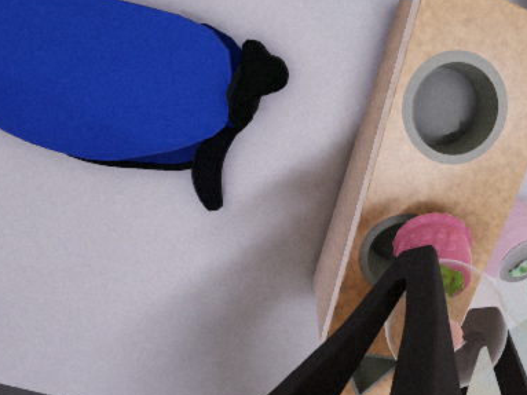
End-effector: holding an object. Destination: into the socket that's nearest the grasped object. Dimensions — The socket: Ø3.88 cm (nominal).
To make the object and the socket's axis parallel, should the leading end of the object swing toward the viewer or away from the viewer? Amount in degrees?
away, 16°
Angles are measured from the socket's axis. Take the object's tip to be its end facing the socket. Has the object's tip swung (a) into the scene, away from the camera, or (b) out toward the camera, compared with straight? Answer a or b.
b
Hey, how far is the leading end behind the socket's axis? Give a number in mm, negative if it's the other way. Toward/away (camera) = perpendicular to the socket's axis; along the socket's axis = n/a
-7.5
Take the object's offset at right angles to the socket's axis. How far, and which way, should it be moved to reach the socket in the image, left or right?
14.6 mm left
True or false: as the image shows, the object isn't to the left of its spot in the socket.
True
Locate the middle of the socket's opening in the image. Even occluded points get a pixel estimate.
[406, 257]
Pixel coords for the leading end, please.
[432, 241]
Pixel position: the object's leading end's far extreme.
[440, 267]
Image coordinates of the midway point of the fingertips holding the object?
[454, 281]
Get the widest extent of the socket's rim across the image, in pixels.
77 px
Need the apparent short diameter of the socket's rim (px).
67 px
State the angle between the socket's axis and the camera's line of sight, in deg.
29°
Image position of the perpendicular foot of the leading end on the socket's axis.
[407, 264]
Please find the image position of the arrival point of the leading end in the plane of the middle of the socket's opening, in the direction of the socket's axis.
[429, 235]
